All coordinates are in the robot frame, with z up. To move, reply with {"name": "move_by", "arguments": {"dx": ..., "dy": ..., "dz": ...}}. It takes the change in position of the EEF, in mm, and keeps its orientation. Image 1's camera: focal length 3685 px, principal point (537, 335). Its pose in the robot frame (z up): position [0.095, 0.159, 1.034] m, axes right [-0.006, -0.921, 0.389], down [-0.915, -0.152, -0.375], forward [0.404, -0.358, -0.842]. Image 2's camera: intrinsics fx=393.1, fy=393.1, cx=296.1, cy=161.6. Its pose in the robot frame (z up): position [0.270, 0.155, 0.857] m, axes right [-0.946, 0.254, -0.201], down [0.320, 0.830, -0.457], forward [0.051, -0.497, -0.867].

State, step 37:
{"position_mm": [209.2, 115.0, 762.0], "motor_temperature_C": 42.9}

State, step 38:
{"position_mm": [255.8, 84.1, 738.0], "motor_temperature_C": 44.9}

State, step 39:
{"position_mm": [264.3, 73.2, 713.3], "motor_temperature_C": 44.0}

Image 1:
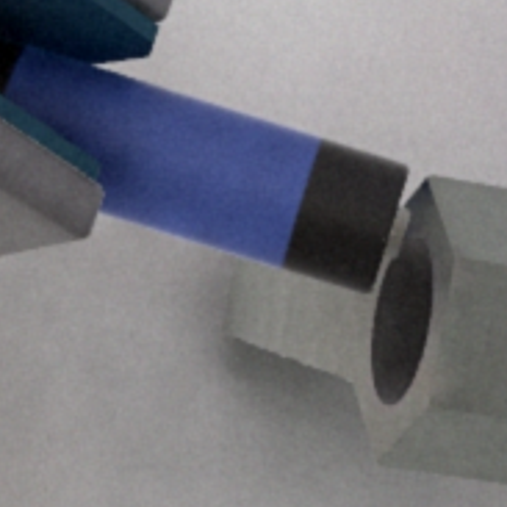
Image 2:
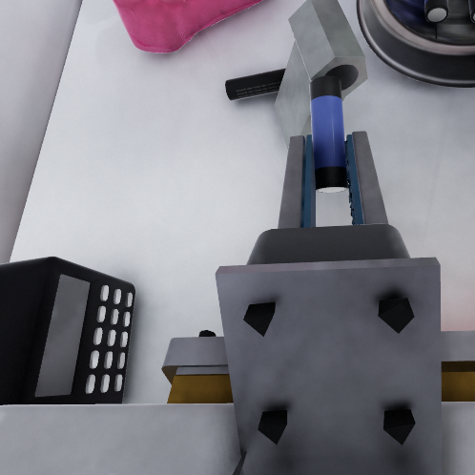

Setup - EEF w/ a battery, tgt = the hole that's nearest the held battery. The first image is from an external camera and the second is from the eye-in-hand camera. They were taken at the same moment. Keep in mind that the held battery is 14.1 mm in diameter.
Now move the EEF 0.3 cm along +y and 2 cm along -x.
{"name": "move_by", "arguments": {"dx": -20.0, "dy": 3.0, "dz": 0.0}}
